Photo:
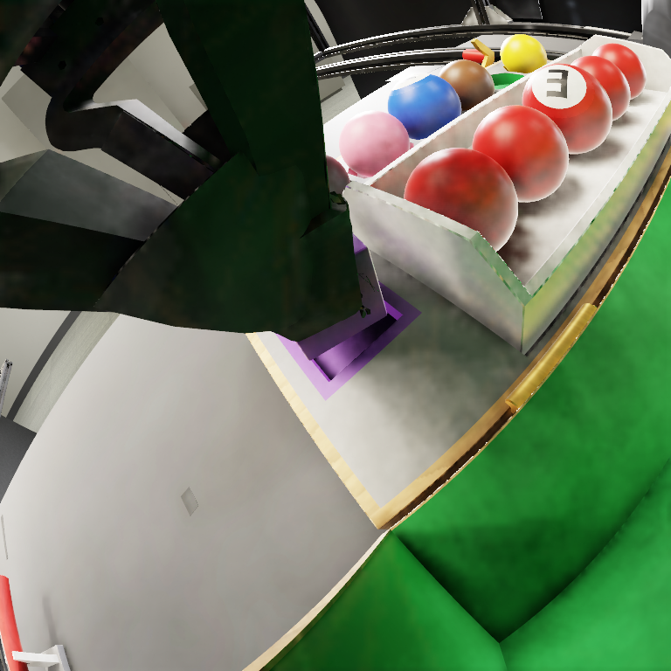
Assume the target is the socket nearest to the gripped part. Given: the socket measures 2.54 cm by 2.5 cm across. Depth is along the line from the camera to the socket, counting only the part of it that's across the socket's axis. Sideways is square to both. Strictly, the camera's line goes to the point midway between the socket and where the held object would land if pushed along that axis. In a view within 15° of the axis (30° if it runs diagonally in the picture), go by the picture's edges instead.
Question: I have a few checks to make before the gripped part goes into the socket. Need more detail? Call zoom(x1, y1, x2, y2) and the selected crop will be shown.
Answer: zoom(230, 220, 460, 450)
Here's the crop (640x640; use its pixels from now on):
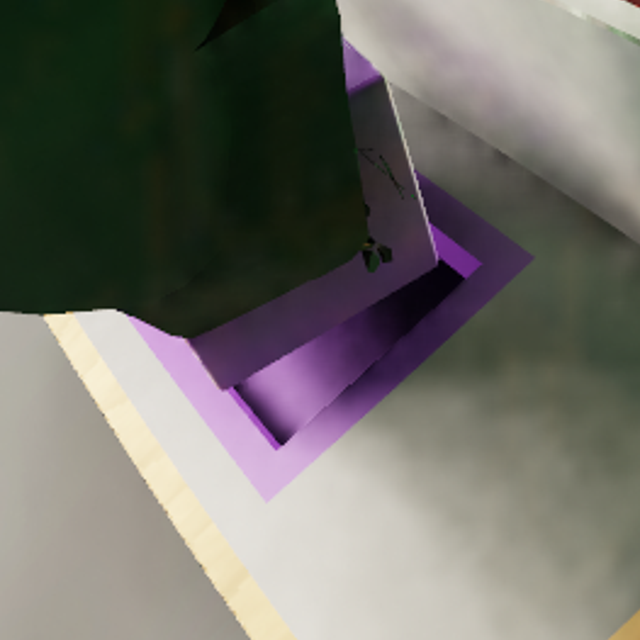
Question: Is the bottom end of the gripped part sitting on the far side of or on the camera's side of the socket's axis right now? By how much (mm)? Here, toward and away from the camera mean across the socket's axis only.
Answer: Camera's side, 0.4 mm
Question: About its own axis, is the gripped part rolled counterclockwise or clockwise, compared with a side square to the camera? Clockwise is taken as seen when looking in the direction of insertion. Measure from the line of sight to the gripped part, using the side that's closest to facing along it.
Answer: Counterclockwise
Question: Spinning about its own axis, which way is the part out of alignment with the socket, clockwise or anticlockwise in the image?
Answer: It's out clockwise.
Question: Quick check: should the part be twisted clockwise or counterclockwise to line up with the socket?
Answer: counterclockwise
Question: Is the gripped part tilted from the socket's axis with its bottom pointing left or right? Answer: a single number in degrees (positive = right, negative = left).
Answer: -8.1
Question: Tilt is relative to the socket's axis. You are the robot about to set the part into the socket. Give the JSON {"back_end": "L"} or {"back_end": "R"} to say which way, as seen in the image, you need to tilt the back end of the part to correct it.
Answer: {"back_end": "L"}
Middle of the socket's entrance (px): (305, 284)
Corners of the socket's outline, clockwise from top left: (155, 298), (331, 146), (482, 267), (273, 452)
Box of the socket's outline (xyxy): [155, 146, 482, 452]
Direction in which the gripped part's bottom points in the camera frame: [0.29, 0.57, 0.77]
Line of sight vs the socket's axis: 42.7 degrees
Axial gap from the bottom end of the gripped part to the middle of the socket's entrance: 5.7 mm
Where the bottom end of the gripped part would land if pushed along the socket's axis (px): (306, 286)
